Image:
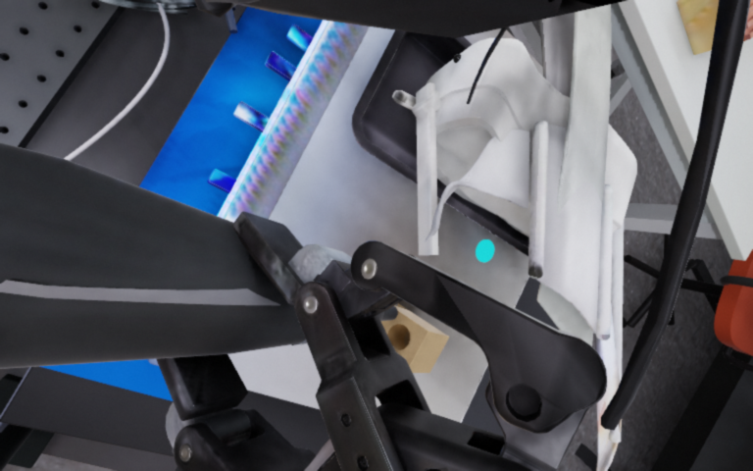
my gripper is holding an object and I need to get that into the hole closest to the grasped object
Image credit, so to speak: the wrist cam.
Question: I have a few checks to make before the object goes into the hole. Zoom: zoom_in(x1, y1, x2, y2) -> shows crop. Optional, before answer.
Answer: zoom_in(340, 250, 470, 380)
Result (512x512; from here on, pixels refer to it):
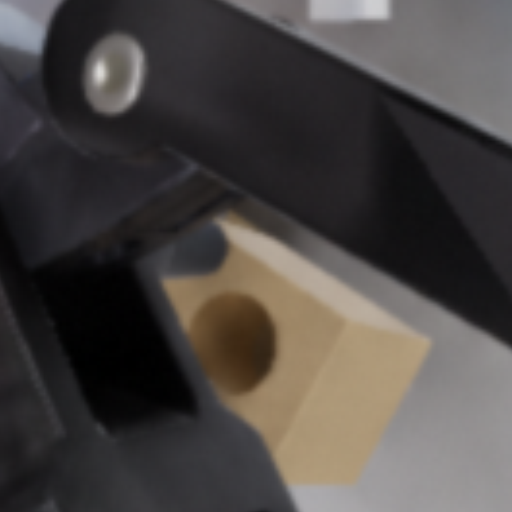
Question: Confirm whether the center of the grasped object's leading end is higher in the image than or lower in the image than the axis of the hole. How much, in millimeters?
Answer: 15 mm higher
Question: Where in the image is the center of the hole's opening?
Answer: (230, 343)
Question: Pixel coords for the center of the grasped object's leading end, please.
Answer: (202, 247)
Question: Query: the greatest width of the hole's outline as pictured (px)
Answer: 105
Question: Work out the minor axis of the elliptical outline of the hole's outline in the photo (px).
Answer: 90
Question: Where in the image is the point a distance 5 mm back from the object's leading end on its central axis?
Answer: (189, 245)
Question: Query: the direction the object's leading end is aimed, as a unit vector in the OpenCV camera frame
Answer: [0.47, 0.25, 0.85]
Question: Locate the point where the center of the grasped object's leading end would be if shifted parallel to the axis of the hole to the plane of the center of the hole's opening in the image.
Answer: (241, 259)
